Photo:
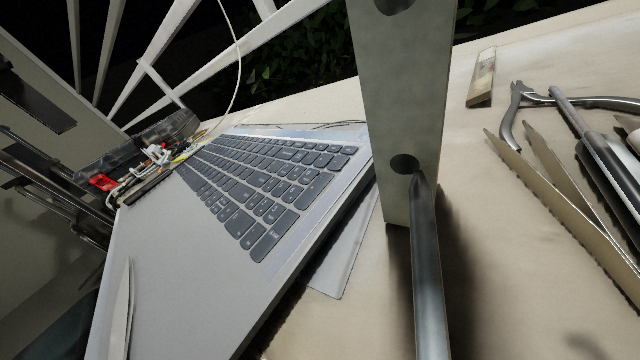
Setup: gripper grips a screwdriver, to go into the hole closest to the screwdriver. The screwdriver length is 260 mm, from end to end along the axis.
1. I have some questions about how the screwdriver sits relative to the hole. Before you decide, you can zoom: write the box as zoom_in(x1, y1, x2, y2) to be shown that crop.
zoom_in(360, 140, 470, 250)
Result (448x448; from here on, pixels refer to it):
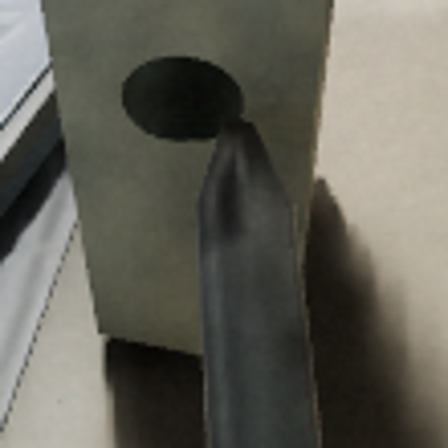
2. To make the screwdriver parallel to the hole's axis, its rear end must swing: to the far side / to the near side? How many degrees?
Near side, 15.3°
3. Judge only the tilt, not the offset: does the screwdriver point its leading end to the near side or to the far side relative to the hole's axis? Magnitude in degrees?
Near side, 15.3°
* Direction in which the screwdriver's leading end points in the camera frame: [0.15, -0.89, 0.44]
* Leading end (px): x=236, y=118
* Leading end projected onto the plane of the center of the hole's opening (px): x=237, y=112
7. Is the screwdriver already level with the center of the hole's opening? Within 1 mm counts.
Yes
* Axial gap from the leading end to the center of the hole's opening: 0.9 mm
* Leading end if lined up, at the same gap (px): x=178, y=108
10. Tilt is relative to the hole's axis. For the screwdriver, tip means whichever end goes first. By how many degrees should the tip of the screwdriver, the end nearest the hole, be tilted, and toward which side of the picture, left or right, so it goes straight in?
13.6° to the right
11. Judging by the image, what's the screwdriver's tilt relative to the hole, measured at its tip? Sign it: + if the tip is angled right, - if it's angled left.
-13.6°
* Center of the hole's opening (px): x=180, y=101
